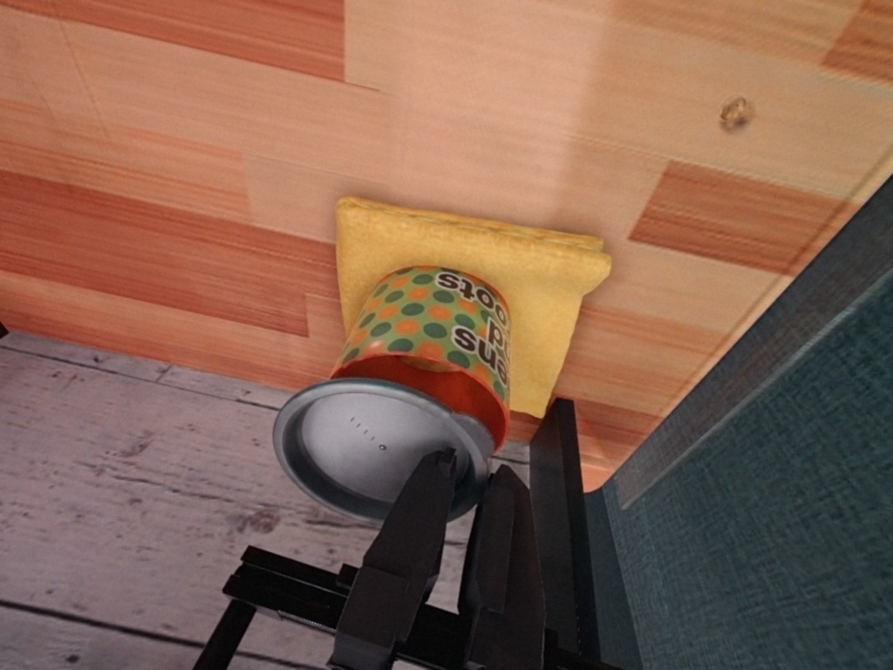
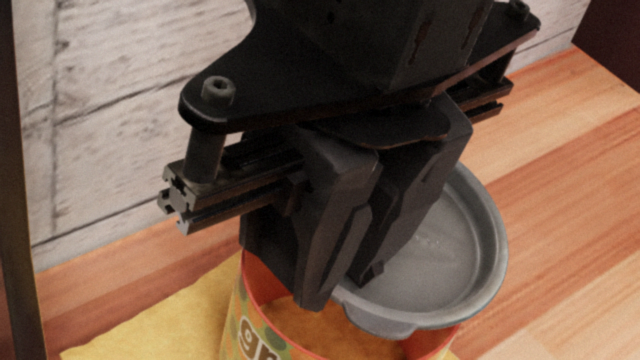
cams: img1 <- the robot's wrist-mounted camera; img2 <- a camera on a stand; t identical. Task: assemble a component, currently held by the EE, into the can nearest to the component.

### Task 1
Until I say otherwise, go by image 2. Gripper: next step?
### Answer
Tilt the component's tail end 7° left and 3° farther from the camera, pivoting on its leading end. Shift the component 3.8 mm left and 6.2 mm closer to the camera. Then slide it straight in.
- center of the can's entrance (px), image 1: (414, 420)
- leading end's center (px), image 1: (384, 449)
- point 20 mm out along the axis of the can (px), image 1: (401, 474)
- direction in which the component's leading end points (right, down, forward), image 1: [0.13, -0.55, 0.83]
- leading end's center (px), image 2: (385, 230)
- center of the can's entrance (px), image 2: (355, 271)
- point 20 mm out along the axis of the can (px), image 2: (373, 223)
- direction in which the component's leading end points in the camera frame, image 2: [-0.30, 0.61, 0.73]
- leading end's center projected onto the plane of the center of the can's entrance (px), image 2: (374, 260)
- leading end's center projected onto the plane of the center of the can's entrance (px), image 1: (393, 416)

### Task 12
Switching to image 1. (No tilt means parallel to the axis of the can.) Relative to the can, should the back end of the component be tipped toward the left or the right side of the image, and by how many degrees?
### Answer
Toward the right side, 2 degrees

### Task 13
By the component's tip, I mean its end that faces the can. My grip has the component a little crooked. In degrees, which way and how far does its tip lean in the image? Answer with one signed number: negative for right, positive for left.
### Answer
-2°
